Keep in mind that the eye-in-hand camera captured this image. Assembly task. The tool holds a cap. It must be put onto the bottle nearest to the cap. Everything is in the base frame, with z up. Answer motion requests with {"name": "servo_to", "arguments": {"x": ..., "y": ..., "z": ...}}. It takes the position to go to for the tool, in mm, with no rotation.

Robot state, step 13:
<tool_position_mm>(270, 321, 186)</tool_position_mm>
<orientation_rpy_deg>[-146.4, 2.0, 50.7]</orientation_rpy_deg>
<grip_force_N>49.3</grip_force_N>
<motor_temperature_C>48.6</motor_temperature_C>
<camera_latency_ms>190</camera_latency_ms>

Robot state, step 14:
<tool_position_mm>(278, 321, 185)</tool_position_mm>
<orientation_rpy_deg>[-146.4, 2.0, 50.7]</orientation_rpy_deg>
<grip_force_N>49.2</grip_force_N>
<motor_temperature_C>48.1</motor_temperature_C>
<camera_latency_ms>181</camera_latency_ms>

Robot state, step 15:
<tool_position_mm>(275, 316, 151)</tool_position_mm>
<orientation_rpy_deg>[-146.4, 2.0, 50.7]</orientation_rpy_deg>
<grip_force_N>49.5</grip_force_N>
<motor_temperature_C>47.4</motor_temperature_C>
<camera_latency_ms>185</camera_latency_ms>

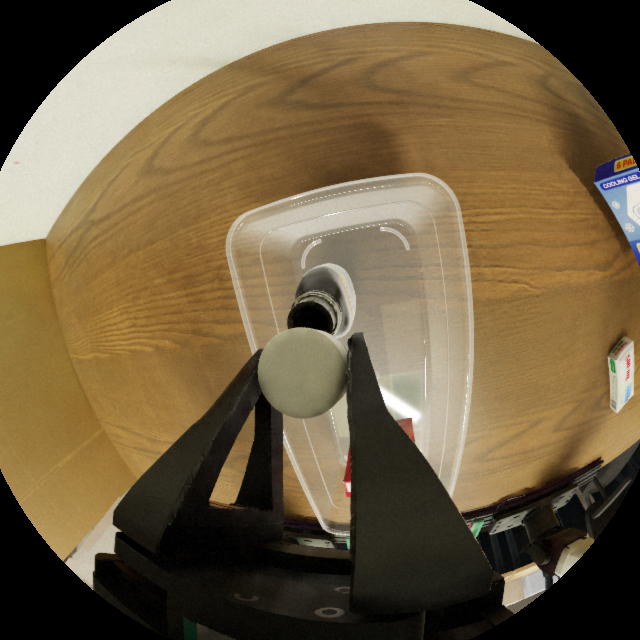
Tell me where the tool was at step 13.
(270, 321, 186)
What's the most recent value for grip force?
49.5 N
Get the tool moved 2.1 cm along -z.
{"name": "servo_to", "arguments": {"x": 275, "y": 316, "z": 130}}
